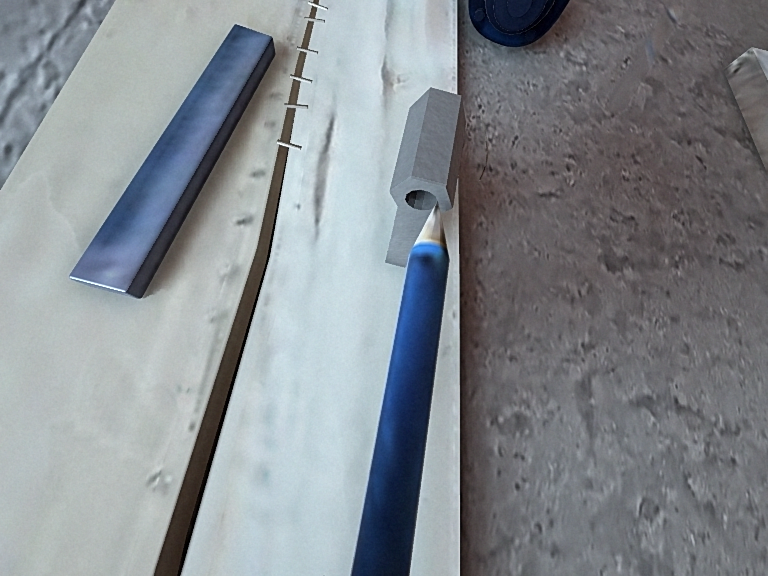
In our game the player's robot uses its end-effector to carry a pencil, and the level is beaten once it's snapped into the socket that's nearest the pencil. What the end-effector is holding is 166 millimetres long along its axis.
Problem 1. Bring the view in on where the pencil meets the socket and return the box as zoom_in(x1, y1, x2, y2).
zoom_in(340, 110, 530, 300)
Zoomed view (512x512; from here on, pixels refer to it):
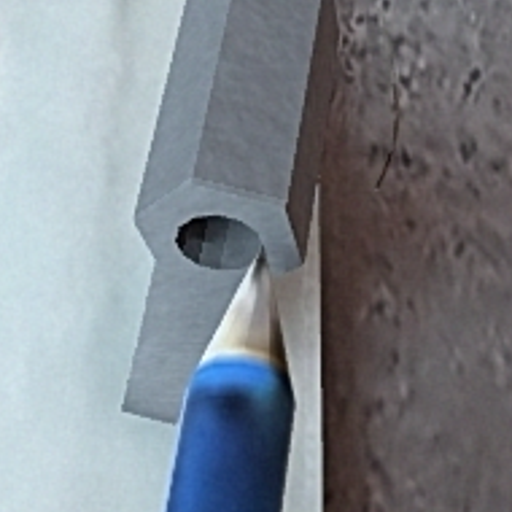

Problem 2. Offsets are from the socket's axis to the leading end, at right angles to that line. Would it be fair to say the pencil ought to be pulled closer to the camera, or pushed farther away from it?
pushed

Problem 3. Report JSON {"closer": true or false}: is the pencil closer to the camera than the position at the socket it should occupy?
{"closer": true}
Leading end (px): [263, 244]
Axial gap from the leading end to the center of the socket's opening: 1.4 mm
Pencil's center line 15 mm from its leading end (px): [239, 398]
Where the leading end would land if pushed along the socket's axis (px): [266, 230]

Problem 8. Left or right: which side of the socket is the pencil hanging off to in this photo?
right

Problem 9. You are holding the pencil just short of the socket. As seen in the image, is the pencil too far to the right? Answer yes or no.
Yes
